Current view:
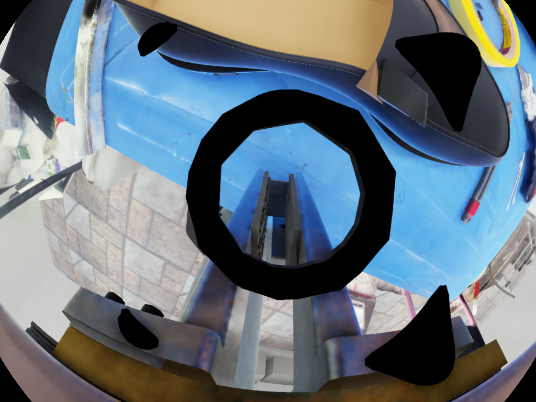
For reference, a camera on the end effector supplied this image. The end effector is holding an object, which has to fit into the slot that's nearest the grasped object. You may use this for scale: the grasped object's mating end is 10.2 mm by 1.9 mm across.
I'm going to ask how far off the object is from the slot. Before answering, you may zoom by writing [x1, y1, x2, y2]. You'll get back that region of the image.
[210, 150, 310, 250]
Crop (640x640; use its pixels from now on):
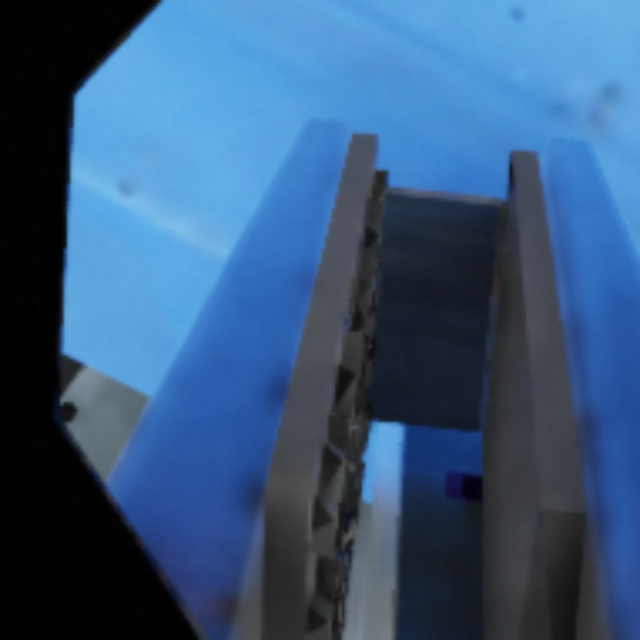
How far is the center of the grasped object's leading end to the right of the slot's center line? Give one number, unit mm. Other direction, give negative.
-10
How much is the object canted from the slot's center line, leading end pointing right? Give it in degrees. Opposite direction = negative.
4
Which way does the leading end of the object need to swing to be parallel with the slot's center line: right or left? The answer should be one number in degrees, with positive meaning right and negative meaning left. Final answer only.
-4
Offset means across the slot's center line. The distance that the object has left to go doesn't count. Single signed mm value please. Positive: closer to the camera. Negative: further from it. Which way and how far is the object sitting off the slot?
-3
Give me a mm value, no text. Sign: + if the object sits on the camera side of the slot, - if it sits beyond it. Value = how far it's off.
-3
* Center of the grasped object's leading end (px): [423, 426]
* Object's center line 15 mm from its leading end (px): [440, 255]
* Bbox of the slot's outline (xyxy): [461, 476, 602, 514]
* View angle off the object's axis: 59°
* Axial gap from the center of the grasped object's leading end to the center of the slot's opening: 2 mm
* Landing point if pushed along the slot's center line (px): [419, 448]
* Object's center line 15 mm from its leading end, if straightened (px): [455, 257]
